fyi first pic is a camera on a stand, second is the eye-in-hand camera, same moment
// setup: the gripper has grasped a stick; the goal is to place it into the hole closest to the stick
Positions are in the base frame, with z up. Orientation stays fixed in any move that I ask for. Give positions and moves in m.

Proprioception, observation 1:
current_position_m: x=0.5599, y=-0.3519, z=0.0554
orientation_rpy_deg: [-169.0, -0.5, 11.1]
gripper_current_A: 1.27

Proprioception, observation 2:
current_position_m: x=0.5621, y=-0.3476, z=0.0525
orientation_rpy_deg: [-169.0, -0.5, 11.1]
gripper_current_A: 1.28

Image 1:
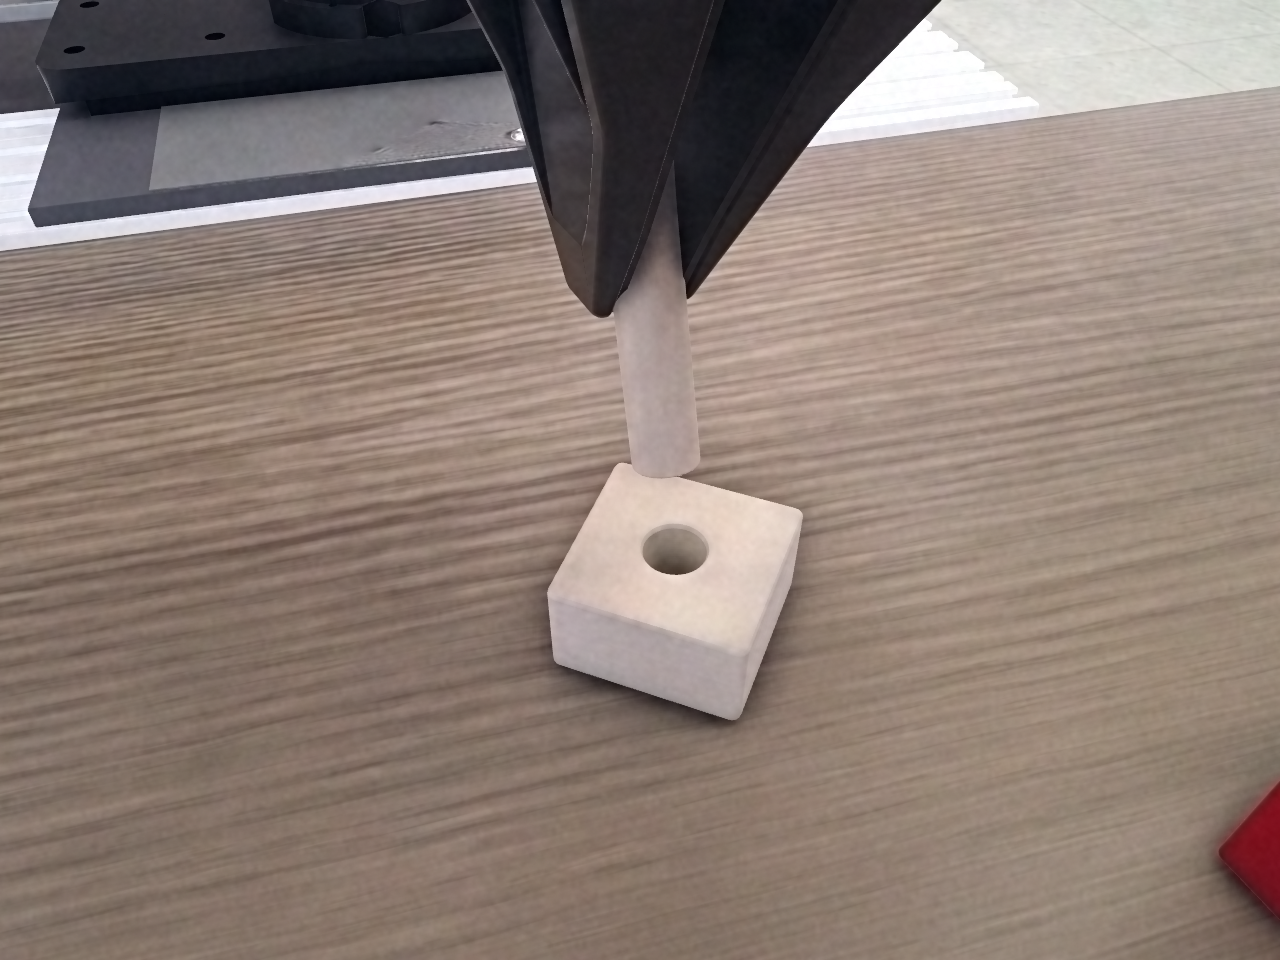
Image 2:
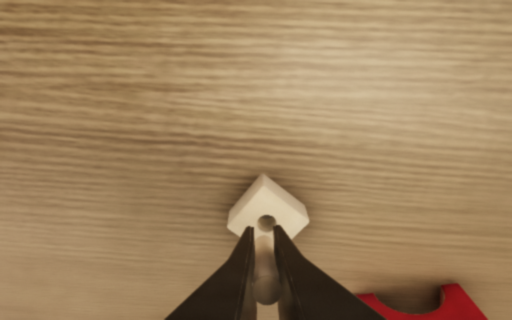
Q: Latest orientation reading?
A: [-169.0, -0.5, 11.1]

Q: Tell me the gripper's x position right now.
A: 0.5621

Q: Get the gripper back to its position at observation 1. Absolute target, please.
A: x=0.5599, y=-0.3519, z=0.0554

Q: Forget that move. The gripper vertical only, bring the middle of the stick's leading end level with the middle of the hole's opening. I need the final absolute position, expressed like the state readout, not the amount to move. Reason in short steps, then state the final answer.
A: Now at x=0.5621, y=-0.3476, z=0.0525
Move by x=0.0000, y=0.0000, z=-0.0172
x: 0.5621 + 0.0000 = 0.5621
y: -0.3476 + 0.0000 = -0.3476
z: 0.0525 - 0.0172 = 0.0353
Final answer: x=0.5621, y=-0.3476, z=0.0353
